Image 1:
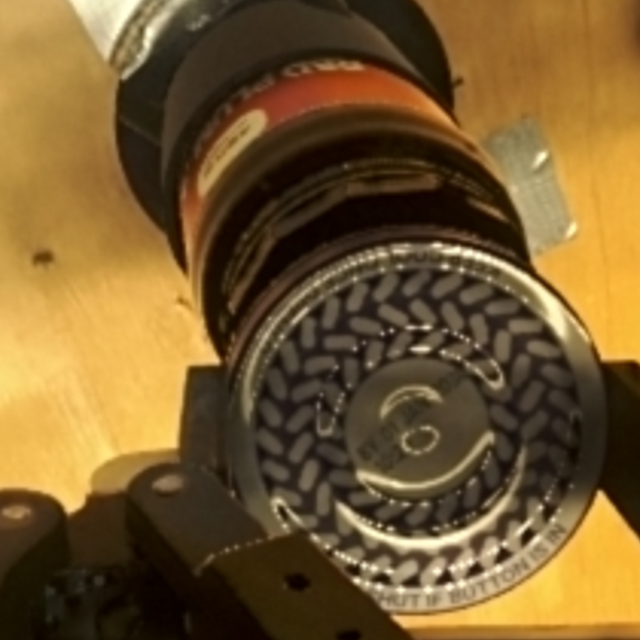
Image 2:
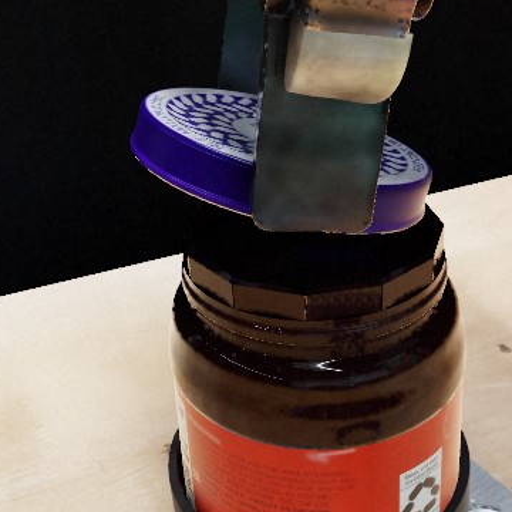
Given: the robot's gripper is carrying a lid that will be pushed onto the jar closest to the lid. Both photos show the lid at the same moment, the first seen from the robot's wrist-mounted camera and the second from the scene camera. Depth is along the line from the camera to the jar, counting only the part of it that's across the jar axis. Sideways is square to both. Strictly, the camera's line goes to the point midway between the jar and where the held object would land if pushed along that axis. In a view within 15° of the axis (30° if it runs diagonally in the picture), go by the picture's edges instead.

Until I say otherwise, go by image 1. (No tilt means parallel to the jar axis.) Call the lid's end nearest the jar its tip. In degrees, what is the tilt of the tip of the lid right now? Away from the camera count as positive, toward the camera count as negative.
+17.3°
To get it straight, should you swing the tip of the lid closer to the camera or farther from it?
closer
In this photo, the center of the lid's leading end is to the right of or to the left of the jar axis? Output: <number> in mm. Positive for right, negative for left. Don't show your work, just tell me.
-3.1
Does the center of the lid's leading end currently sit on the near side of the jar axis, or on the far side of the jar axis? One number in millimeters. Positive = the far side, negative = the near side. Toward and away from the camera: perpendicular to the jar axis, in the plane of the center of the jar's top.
+6.4
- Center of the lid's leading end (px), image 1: [406, 413]
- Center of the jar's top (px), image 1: [390, 337]
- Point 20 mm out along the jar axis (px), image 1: [419, 397]
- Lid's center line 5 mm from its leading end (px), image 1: [412, 422]
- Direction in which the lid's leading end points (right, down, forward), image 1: [-0.01, -0.10, 0.99]
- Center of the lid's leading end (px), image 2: [276, 171]
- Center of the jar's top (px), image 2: [310, 224]
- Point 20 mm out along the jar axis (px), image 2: [307, 143]
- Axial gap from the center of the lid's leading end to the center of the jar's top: 14.2 mm
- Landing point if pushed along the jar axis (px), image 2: [279, 227]
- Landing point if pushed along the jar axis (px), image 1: [387, 370]
